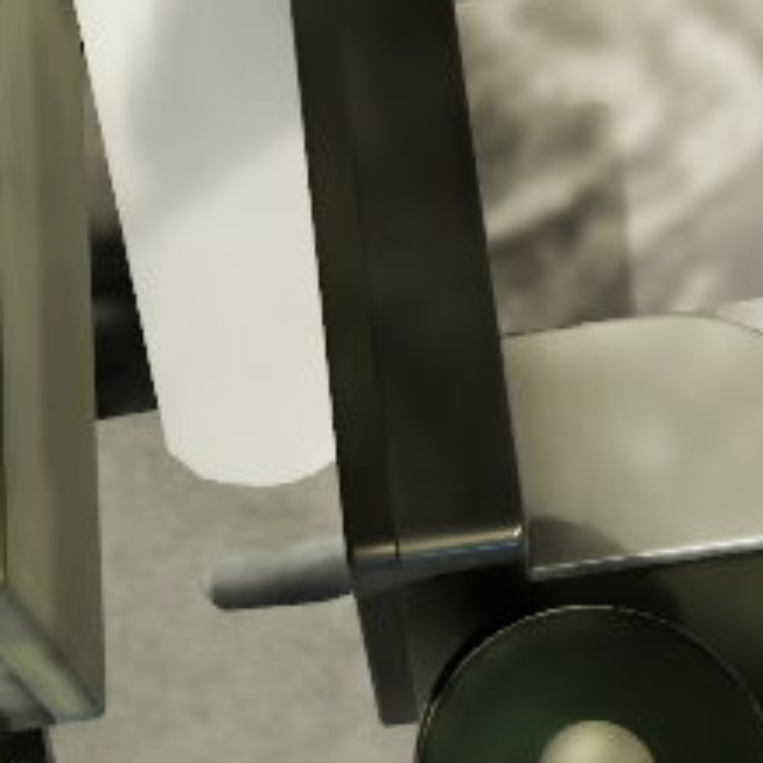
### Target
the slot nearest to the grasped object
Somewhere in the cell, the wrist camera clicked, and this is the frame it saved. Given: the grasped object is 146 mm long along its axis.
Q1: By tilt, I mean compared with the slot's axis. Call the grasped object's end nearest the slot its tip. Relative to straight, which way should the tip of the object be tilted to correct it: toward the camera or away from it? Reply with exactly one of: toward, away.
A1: away

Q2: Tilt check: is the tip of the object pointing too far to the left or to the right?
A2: right

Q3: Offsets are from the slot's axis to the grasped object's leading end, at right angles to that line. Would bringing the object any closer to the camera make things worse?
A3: Yes

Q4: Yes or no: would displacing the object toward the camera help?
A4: No

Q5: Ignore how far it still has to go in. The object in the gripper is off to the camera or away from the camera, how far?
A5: To the camera, 3 mm.

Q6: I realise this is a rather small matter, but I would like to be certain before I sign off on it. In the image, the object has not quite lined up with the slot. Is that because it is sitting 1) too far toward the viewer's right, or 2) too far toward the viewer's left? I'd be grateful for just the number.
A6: 2

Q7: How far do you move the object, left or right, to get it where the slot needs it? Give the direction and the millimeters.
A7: 2 mm right

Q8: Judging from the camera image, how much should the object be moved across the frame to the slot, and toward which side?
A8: 2 mm toward the right
